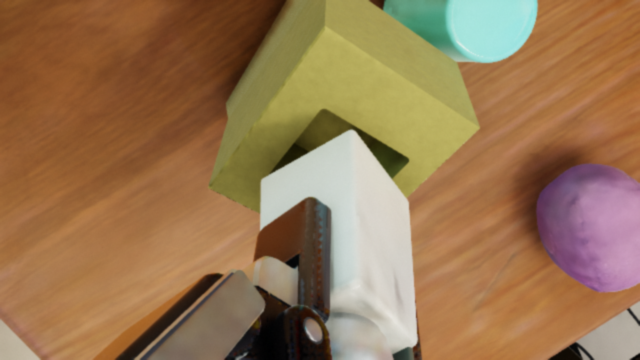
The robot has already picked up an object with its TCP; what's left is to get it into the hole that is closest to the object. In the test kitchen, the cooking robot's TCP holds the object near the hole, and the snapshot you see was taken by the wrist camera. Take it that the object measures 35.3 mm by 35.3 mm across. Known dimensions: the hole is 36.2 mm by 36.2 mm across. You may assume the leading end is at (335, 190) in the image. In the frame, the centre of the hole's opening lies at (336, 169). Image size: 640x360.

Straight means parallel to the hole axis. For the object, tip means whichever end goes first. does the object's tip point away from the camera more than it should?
yes
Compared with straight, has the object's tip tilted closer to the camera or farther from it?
Farther from the camera.
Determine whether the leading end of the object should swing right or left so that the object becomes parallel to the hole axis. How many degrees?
1 degree right
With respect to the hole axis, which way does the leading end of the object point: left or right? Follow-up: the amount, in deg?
1 degree left
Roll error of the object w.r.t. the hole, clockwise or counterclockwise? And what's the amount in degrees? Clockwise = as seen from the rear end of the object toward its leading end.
22 degrees clockwise
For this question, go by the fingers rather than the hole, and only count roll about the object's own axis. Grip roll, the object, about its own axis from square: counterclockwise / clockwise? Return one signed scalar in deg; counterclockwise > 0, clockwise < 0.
-9
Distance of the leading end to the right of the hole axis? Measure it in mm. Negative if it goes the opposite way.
-0.2
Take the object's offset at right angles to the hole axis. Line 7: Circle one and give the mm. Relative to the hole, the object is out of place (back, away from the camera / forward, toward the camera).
Forward, toward the camera, 1.6 mm
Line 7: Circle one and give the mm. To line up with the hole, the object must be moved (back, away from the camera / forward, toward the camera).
Back, away from the camera, 1.6 mm
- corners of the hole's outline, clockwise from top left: (322, 106), (411, 159), (348, 222), (264, 179)
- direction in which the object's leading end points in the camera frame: [0.01, -0.61, 0.79]
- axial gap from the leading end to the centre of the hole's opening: 12.9 mm
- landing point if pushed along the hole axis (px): (335, 166)
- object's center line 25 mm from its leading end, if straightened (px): (335, 246)
